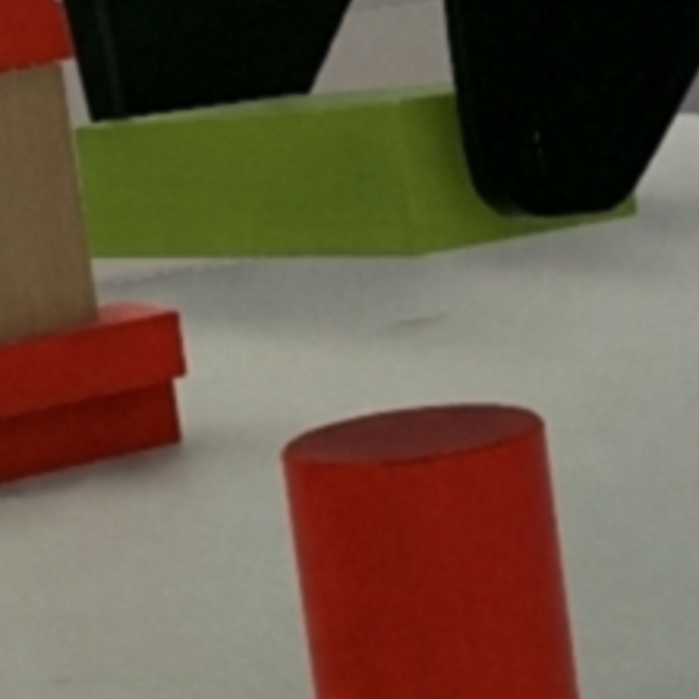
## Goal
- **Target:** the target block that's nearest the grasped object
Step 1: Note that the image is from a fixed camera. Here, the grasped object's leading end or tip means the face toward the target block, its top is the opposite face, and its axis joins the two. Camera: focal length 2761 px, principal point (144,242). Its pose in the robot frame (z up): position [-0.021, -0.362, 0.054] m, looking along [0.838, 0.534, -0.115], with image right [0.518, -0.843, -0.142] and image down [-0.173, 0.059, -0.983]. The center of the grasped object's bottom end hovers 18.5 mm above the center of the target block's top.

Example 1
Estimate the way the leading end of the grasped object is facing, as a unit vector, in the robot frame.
[-0.05, -0.01, -1.00]
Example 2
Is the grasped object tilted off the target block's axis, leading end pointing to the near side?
Yes
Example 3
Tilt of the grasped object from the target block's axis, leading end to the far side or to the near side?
Near side
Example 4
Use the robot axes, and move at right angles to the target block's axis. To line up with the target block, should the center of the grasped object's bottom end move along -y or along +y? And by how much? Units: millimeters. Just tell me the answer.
-y, 3.6 mm
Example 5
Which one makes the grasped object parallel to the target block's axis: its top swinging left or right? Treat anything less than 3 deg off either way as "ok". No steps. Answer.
ok
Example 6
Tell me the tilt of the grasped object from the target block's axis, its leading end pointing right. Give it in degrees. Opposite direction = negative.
-1
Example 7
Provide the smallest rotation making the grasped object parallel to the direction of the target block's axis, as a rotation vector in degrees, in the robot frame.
[0, -3, 0]
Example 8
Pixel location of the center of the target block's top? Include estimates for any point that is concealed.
(411,432)
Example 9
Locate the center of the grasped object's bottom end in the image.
(348,238)
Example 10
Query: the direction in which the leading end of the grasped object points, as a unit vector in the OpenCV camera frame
[0.12, 0.99, 0.07]
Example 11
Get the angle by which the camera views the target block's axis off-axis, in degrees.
79 deg
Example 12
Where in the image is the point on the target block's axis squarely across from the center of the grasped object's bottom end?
(385,235)
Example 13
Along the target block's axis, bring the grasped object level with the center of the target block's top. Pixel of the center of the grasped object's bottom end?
(375,433)
